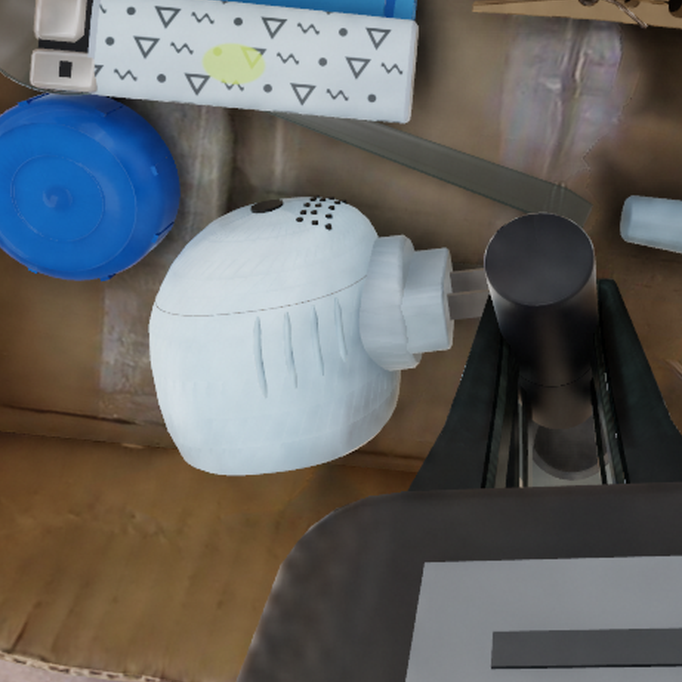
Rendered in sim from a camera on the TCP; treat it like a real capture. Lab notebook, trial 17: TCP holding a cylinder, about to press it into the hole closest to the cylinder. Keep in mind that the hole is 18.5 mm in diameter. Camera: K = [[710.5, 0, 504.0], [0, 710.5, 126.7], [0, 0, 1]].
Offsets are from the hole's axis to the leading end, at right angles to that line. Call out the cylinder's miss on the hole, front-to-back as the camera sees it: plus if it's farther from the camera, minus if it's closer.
+1.9 mm
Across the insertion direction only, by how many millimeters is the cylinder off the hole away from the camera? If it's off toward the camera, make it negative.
+1.9 mm
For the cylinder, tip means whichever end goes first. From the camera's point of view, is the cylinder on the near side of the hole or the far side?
The far side.
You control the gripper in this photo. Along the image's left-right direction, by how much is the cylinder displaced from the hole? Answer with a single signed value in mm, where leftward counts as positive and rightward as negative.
+1.3 mm
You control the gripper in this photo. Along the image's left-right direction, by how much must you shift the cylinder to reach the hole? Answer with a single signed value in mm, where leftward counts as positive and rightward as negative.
-1.3 mm
